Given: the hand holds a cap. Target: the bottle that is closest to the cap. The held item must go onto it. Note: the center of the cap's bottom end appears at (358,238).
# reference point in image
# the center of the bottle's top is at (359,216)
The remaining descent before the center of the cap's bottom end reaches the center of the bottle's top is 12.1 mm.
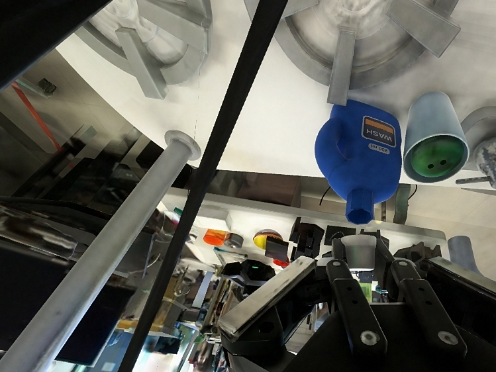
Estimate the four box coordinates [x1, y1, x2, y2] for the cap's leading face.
[340, 234, 376, 241]
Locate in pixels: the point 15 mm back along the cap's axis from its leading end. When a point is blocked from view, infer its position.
(358,258)
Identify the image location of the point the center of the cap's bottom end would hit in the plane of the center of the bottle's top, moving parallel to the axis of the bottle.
(359,224)
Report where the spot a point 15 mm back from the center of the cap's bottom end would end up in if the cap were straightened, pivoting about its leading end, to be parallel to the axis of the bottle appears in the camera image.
(357,256)
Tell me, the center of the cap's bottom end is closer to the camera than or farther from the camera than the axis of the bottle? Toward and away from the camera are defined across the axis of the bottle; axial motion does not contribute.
farther
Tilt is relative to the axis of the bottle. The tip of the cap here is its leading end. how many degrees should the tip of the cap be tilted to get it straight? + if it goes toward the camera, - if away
-20°
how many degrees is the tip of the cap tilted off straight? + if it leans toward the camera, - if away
+20°
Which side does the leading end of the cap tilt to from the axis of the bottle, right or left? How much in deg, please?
5° left
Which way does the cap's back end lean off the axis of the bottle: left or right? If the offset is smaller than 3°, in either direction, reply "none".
right
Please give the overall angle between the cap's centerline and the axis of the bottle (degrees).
21
